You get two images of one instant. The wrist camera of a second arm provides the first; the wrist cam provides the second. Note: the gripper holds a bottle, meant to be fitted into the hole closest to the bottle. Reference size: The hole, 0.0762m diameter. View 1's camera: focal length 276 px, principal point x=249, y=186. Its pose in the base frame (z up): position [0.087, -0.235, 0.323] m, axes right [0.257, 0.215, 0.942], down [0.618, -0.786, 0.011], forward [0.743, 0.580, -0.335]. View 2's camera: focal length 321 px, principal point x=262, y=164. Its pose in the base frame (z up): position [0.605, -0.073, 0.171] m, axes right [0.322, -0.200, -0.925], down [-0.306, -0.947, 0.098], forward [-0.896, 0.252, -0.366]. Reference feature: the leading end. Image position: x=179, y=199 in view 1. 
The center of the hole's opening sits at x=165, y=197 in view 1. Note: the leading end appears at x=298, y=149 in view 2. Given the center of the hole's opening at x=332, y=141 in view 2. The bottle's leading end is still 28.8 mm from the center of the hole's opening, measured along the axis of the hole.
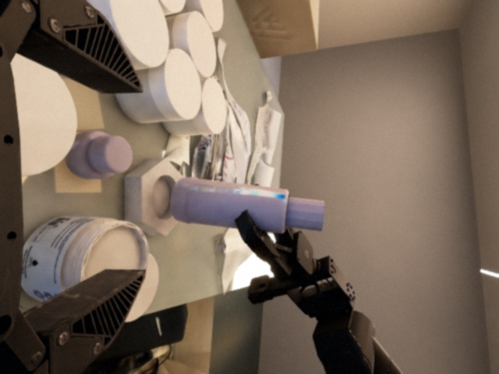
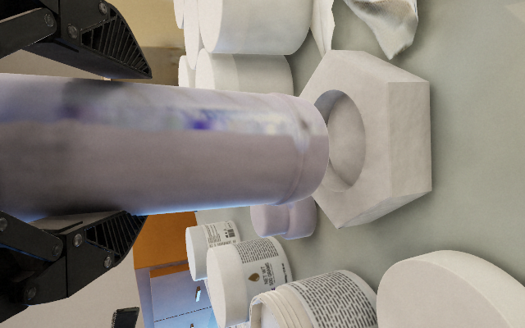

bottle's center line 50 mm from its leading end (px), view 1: x=208, y=202
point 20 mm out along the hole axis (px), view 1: x=175, y=197
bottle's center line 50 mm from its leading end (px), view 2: x=235, y=149
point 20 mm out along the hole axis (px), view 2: x=308, y=143
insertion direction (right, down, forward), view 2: [0.93, -0.10, 0.37]
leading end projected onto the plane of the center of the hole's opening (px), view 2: x=332, y=146
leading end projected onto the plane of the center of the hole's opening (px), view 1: x=164, y=198

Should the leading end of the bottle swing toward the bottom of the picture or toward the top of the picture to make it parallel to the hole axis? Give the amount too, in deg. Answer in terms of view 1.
down, 4.8 degrees

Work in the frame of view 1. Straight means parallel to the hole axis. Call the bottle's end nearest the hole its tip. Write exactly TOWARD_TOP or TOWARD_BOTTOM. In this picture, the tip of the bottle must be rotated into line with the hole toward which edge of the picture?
TOWARD_BOTTOM

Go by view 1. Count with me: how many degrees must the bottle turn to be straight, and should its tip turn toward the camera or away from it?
8.8 degrees, away from the camera.

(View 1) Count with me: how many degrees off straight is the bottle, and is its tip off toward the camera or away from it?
8.8 degrees, toward the camera.

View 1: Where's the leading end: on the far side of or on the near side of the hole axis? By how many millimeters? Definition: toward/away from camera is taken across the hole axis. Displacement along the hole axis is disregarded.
near side, 3 mm

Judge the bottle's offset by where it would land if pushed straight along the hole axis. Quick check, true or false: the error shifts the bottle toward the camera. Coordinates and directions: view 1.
True

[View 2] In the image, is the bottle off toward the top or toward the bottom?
Bottom
